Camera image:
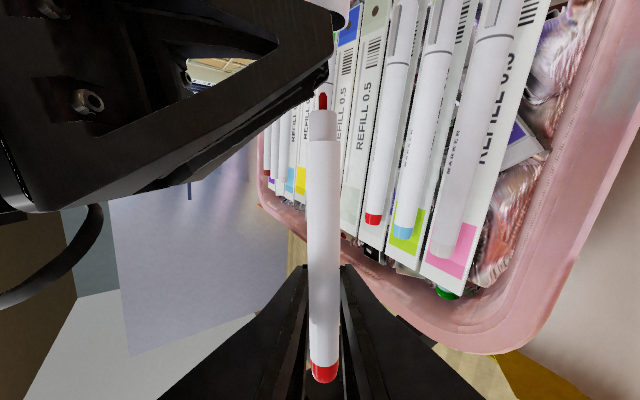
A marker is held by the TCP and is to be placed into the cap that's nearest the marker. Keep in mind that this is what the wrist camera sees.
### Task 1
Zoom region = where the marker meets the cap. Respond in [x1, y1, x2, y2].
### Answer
[170, 0, 450, 280]
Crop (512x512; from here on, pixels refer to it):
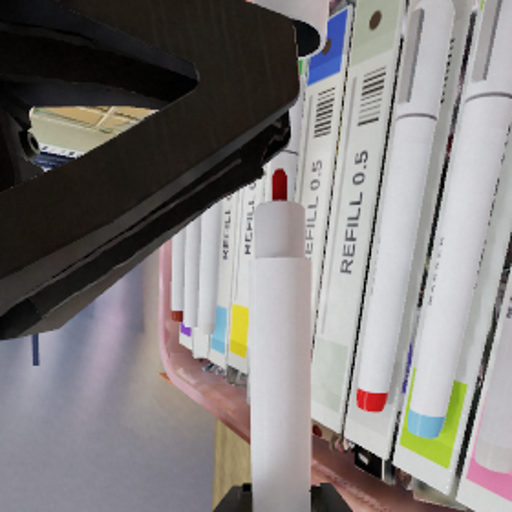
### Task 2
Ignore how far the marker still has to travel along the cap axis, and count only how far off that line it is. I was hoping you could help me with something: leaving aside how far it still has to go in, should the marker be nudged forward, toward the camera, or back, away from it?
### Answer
forward
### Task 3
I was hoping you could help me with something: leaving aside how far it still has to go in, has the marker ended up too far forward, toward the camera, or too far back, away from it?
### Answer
back
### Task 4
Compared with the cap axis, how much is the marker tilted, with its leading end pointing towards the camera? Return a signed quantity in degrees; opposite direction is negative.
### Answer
-3
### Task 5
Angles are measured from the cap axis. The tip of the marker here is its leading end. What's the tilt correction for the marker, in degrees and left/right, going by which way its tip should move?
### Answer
5° right
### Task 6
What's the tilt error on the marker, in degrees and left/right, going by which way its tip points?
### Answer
5° left
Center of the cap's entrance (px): [288, 39]
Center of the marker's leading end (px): [279, 168]
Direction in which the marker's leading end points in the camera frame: [-0.01, -0.99, -0.15]
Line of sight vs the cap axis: 62 degrees
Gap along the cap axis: 19 mm
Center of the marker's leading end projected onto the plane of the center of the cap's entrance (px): [287, 58]
